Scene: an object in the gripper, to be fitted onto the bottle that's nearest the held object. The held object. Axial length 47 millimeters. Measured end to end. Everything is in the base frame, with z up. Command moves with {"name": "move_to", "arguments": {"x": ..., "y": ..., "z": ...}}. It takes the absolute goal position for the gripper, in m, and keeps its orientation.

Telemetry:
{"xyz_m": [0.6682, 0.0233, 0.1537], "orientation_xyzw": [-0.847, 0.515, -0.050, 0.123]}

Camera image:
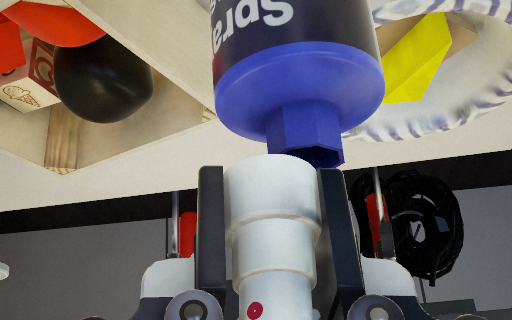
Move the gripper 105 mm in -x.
{"name": "move_to", "arguments": {"x": 0.5632, "y": 0.0233, "z": 0.1537}}
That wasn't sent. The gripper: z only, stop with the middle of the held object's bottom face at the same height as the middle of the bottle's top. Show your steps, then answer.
Now at [0.6682, 0.0233, 0.1537]
Move by [0.0000, 0.0000, -0.0052]
x: 0.6682 + 0.0000 = 0.6682
y: 0.0233 + 0.0000 = 0.0233
z: 0.1537 - 0.0052 = 0.1485
Final answer: {"name": "move_to", "arguments": {"x": 0.6682, "y": 0.0233, "z": 0.1485}}
